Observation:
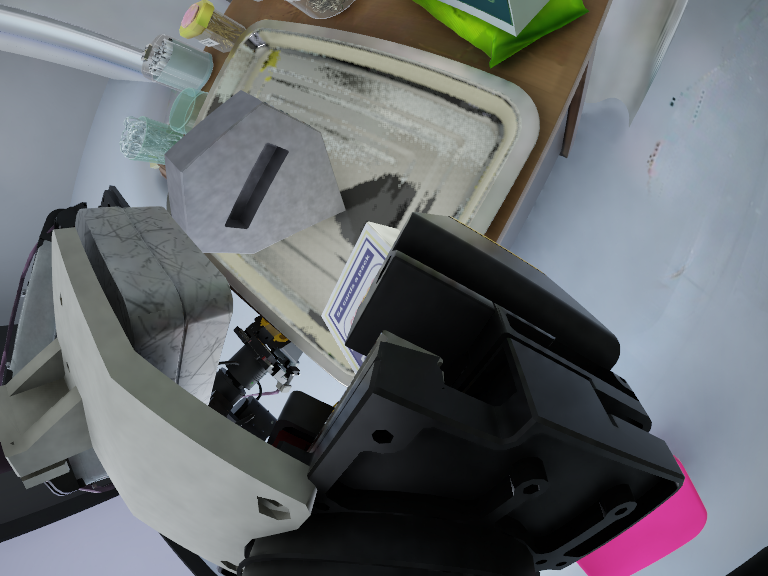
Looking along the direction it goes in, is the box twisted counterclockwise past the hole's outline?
Yes.
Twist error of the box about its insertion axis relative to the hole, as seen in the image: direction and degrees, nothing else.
counterclockwise 8.8°
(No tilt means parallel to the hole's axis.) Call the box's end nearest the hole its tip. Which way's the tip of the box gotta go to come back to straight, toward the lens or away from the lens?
Toward
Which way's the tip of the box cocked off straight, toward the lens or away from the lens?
Away
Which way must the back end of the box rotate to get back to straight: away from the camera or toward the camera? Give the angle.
Away from the camera, 22.8°
